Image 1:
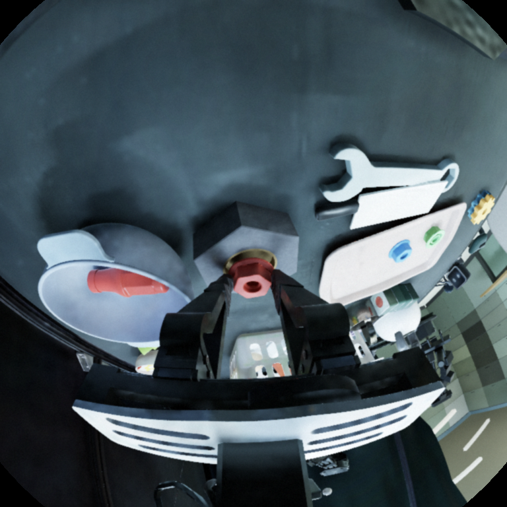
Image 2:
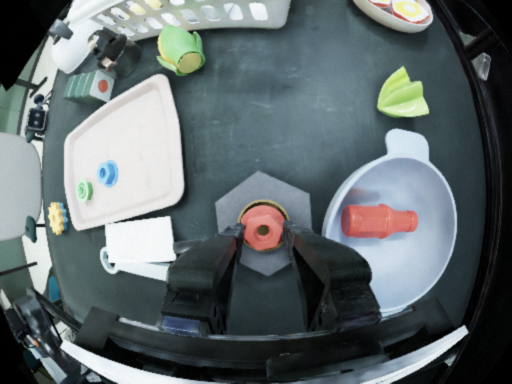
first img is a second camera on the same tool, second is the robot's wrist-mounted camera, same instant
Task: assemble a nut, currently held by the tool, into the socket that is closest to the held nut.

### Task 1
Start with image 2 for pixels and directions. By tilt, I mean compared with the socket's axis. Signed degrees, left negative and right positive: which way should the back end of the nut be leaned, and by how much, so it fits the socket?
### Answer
-7.8°

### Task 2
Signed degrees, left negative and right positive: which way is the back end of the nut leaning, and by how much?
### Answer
+7.8°

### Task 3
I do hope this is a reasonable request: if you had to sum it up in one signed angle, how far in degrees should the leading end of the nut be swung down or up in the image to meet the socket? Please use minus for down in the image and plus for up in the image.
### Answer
-7.7°
